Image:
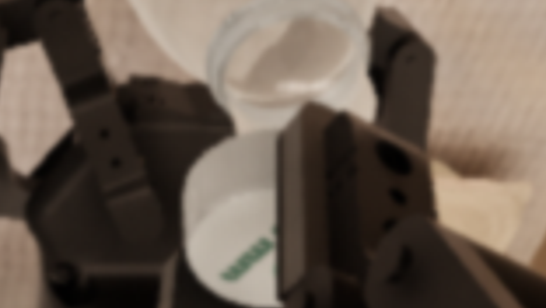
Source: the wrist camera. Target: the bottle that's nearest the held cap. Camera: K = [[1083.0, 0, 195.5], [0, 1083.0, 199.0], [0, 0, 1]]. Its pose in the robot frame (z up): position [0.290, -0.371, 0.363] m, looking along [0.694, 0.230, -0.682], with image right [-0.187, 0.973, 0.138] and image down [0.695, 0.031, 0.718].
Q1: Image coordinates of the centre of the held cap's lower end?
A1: (274, 194)
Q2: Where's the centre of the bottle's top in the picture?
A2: (306, 116)
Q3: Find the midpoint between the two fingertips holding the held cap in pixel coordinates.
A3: (283, 234)
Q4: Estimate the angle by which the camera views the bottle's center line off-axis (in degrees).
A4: 44 degrees
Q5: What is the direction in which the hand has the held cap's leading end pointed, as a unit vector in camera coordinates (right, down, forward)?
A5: [0.01, -0.72, 0.70]
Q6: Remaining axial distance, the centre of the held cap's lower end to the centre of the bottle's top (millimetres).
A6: 19.1 mm
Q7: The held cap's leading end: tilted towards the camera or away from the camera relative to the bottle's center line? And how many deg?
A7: Away, 3 degrees
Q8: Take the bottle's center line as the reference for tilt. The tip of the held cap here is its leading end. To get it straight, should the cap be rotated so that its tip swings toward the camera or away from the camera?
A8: Toward the camera
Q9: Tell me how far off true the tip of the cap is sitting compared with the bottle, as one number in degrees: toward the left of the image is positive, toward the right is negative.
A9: -8°
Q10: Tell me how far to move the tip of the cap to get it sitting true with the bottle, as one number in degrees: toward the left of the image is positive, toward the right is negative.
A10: 8°
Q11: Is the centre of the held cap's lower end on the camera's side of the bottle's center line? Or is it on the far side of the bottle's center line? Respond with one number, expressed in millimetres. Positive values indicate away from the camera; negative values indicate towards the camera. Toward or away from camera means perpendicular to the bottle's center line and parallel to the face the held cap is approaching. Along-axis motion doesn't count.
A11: -3.0
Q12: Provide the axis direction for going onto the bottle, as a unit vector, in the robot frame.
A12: [0.00, 0.00, -1.00]
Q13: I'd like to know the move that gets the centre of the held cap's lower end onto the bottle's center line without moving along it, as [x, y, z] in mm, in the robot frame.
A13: [-1.2, 9.5, 0.0]
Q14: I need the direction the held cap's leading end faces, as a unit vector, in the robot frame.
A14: [-0.02, 0.15, -0.99]
